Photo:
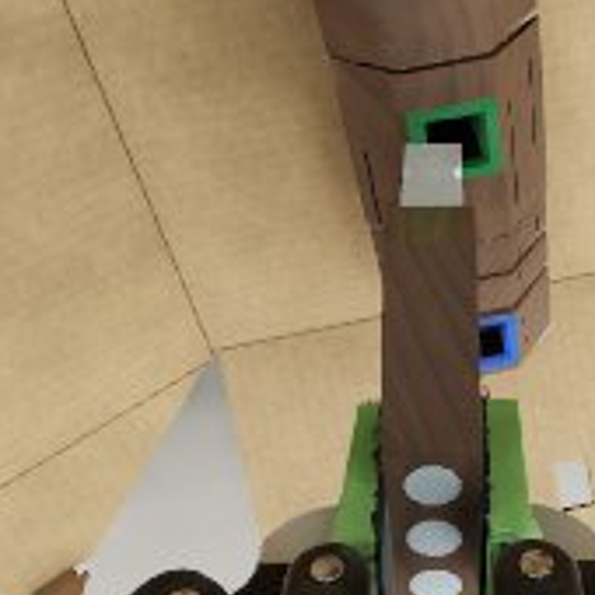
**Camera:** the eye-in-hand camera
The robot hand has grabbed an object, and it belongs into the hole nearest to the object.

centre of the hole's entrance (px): [455, 144]
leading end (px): [433, 160]
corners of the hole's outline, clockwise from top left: [422, 124], [483, 112], [488, 162], [429, 174]
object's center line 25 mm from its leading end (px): [432, 220]
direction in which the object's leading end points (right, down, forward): [0.01, -0.49, 0.87]
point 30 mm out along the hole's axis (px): [483, 223]
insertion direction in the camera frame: [-0.16, -0.57, 0.80]
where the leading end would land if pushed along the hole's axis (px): [428, 144]
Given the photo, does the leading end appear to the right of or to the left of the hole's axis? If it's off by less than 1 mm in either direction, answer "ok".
left
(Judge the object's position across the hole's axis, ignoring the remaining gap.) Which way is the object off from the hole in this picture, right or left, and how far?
Left, 6.1 mm
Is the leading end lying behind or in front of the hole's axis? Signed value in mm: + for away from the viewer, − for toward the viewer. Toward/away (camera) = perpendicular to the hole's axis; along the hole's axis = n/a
-2.4
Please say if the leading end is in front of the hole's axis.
yes
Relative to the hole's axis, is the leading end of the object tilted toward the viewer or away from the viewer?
away
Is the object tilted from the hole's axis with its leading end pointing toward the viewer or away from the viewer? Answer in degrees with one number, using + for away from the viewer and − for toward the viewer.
8
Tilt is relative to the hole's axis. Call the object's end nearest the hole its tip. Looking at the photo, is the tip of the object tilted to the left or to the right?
To the right.
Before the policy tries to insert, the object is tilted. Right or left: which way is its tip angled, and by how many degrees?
Right, 8 degrees
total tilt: 12°
